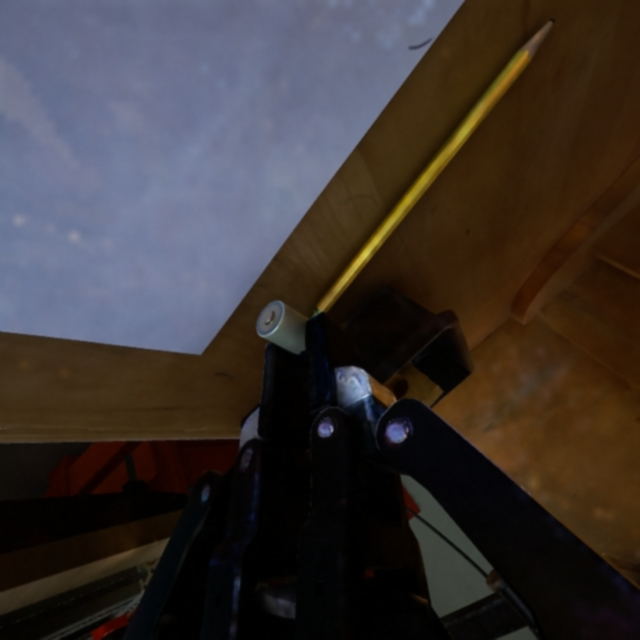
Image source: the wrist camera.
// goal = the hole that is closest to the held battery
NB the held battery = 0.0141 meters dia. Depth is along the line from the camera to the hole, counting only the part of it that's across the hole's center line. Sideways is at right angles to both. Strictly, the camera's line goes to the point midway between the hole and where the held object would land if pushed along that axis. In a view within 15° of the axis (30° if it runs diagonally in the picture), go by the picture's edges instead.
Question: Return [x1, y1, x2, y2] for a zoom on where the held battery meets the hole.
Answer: [250, 240, 450, 440]
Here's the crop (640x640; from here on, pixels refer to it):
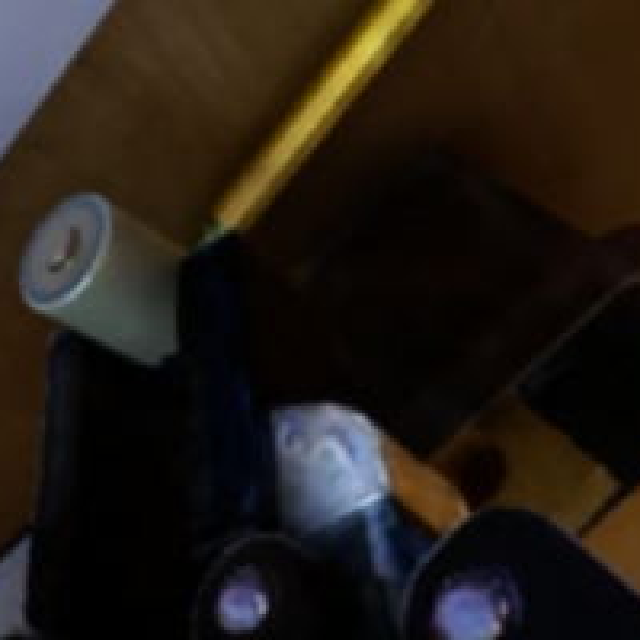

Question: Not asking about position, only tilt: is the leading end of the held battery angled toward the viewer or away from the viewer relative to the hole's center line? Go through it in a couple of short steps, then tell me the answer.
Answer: If it were straight, the held battery would be seen about 25° from end-on
It's seen about 40° from end-on
Its back end leans 40 - 25 = 15° away from the viewer, so its leading end points toward the viewer
=> toward

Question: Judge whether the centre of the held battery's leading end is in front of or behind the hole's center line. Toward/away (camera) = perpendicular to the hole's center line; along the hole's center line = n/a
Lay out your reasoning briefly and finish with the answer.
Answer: Leading end at (317, 397), hole at (465, 466)
Gap along the axis ≈ 56.9 mm
Pushed straight in, it lands at (431, 459)
Its miss has a component of 33.7 px away from the viewer
Scale that way ≈ 5.27 px/mm
Offset = 33.7 / 5.27 = 6.4 mm
=> behind

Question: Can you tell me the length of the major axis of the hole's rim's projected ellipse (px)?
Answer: 81

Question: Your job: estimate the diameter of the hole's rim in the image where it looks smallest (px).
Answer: 79

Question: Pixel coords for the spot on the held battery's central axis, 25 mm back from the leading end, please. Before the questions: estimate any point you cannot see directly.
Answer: (205, 332)

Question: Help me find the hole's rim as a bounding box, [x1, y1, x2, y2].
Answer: [427, 427, 505, 507]

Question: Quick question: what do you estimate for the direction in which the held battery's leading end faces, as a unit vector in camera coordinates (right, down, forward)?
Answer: [0.63, 0.43, 0.65]

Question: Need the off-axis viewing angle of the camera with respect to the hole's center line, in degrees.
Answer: 16

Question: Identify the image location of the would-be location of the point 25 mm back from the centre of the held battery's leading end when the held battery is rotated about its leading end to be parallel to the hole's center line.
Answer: (238, 355)
